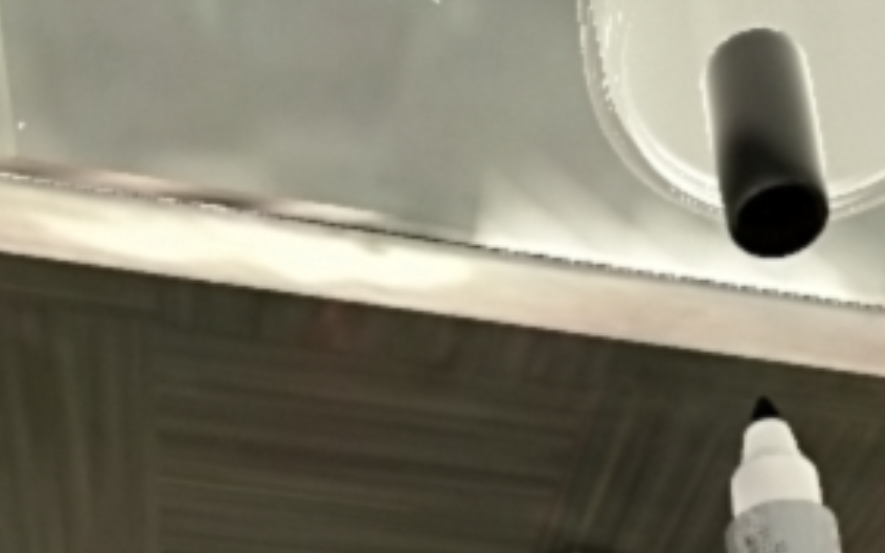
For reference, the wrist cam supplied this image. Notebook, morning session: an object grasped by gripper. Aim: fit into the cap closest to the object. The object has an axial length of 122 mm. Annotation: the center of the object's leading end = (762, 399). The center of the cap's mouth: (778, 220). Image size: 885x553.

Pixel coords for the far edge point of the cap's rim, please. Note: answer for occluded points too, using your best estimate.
(783, 252)

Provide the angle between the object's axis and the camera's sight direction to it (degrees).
51°

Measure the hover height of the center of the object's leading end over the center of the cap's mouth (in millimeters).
30.1 mm

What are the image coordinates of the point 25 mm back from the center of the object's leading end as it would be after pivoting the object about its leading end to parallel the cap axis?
(782, 530)

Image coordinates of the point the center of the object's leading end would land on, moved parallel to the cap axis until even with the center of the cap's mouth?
(742, 261)

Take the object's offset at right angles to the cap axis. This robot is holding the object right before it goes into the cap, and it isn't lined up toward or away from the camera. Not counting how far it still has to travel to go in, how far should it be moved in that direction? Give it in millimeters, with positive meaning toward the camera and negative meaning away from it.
+6.7 mm

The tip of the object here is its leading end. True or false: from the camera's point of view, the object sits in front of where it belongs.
False

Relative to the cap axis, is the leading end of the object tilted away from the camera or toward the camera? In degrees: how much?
Toward, 3°

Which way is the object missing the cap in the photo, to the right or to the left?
It's missing it to the left.

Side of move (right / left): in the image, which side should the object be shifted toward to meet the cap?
Right
